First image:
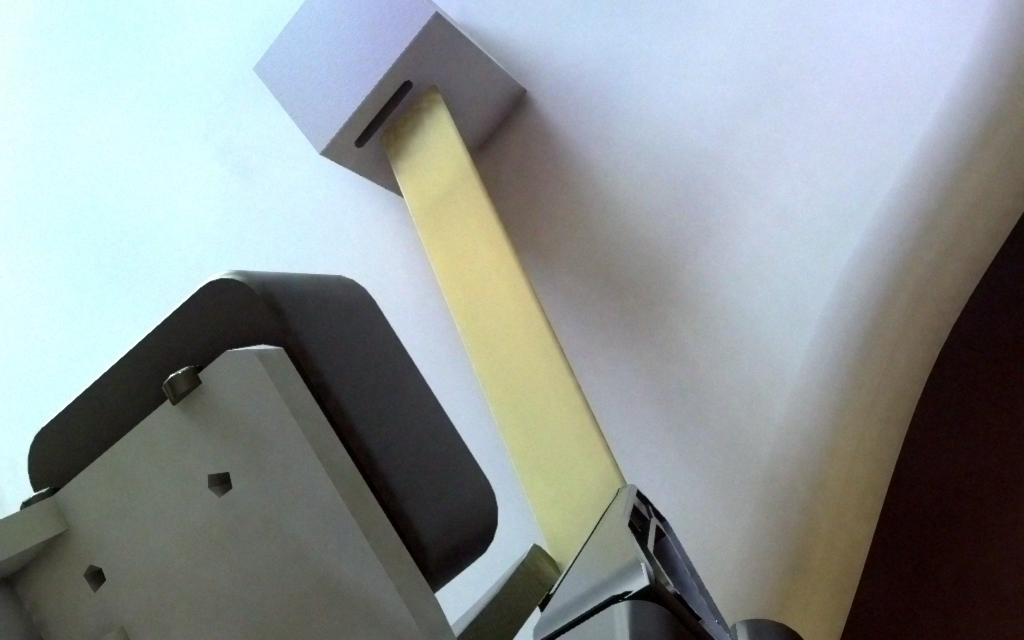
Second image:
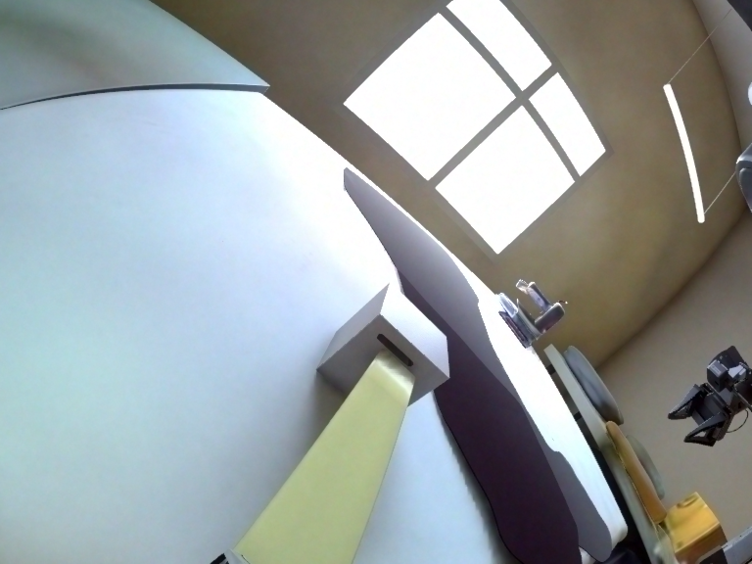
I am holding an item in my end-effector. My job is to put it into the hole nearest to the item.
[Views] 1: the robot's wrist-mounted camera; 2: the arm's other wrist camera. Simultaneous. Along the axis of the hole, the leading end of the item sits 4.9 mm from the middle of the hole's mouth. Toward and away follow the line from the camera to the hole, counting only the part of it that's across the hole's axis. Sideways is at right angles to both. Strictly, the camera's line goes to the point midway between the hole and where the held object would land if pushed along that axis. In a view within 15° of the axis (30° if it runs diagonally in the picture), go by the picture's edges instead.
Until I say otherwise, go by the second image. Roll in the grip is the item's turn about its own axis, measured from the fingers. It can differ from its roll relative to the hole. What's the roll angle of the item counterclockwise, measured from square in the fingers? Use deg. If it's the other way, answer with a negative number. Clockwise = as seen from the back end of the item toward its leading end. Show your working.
Across its leading end, its midline runs from (381, 349) to (414, 379)
Square in the fingers, that would run from (382, 347) to (413, 380)
So it's rolled about 5° counterclockwise
Answer: +5
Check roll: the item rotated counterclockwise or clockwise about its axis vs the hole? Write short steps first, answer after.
Across its leading end, its midline runs from (381, 349) to (414, 379)
Matched to the hole, that would run from (382, 347) to (413, 380)
So it's rolled about 5° counterclockwise
Answer: Counterclockwise
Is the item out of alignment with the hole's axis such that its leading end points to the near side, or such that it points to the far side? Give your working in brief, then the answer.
Leading end at (398, 364)
50 mm back along its center line: (378, 405)
If it were straight, that would be at (387, 426)
The difference has a component of 17.1 px to the near side
At about 1.64 px/mm, that's 17.1 / 1.64 = 10.4 mm
Its back end leans asin(10.4 / 50) = 12° that way, so its leading end points to the far side
Answer: Far side
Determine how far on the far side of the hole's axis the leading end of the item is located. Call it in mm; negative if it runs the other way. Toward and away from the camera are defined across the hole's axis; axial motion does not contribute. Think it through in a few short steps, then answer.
The second image: leading end at (398, 364), hole at (395, 350)
The first image: leading end at (407, 112), hole at (383, 114)
Let g be the gap along the axis, d the offset away from the second image's camera, and s the offset to the right in the second image
s ≈ 2.9 mm
In the second image it looks 7.5 mm out along the axis: 0.53 g + 0.85 d - 0.01 s = 7.5
In the first image it looks 6.3 mm across the axis (right is positive): 0.76 d + 0.65 s = 6.3
Solving: g = 4.9 mm, d = 5.8 mm
Answer: +5.8
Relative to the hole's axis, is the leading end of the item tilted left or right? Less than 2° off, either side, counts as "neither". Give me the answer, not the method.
Right
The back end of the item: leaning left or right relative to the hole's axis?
Left
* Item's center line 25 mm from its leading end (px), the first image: (431, 167)
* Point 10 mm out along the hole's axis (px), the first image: (398, 132)
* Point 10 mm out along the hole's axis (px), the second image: (393, 360)
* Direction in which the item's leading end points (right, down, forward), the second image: [0.23, -0.12, 0.97]
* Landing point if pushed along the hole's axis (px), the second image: (399, 359)
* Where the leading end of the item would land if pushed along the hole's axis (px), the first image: (400, 104)
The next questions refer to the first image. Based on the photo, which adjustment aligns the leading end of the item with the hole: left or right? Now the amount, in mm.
6.3 mm left
